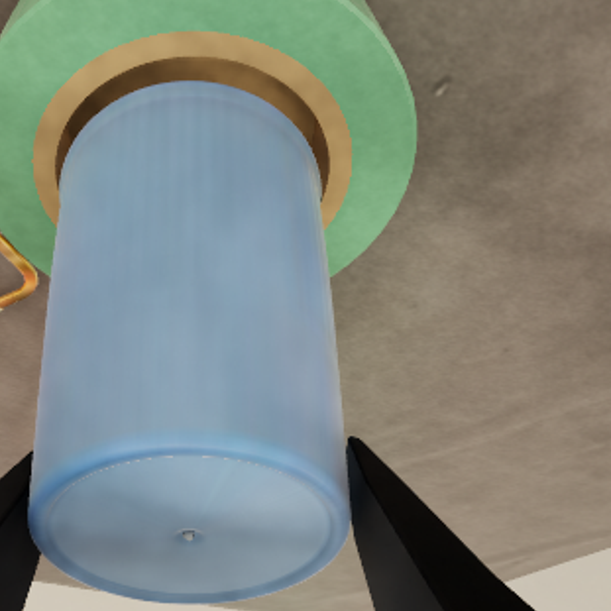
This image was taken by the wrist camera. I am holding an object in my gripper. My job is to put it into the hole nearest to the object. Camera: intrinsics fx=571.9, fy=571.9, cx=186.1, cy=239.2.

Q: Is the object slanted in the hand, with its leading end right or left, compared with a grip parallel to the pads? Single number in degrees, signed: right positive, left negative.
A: -1

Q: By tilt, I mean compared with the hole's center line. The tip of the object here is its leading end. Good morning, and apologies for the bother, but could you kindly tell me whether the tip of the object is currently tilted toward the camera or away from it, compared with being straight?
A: Away

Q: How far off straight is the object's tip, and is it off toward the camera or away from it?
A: 8°, away from the camera

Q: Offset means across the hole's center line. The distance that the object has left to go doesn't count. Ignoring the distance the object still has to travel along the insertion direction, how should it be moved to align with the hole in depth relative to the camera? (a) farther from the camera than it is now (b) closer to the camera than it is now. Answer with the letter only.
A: b

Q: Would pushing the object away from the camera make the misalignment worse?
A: Yes

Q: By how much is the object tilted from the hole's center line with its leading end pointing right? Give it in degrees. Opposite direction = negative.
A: +1
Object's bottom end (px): [190, 204]
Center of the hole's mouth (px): [192, 183]
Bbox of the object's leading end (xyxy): [60, 80, 320, 299]
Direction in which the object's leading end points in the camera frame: [0.01, -0.60, 0.80]
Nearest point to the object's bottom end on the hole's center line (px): [192, 195]
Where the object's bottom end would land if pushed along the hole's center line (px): [189, 193]
